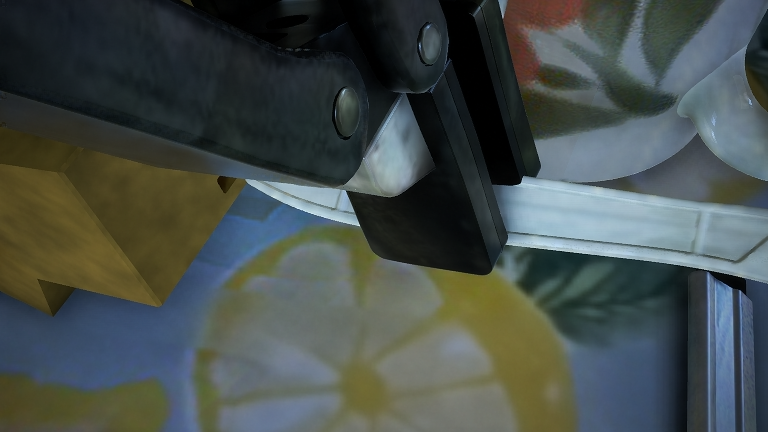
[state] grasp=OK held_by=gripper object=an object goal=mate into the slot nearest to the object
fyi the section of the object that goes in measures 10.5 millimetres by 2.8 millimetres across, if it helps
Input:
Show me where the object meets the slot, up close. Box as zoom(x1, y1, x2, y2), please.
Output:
zoom(200, 100, 310, 210)
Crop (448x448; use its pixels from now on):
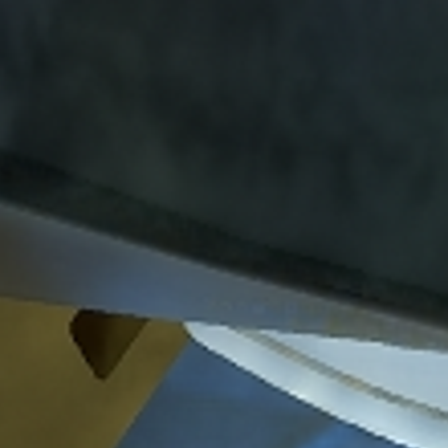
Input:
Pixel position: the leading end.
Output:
(199, 304)
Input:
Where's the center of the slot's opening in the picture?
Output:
(149, 264)
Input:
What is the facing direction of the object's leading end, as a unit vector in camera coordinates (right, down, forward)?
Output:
[-0.85, -0.13, 0.51]
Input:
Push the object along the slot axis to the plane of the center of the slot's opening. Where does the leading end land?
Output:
(160, 299)
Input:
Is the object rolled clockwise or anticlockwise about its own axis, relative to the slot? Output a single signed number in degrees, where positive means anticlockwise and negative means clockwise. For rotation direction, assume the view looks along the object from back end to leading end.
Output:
+24.8
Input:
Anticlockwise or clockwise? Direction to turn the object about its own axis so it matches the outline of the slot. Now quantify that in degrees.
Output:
24.8 degrees clockwise
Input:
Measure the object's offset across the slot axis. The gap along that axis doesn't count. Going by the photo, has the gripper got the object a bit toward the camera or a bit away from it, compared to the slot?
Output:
A bit away from the camera, 1 mm.
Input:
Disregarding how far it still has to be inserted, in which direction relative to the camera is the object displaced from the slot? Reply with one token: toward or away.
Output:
away
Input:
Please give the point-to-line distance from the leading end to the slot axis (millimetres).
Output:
2
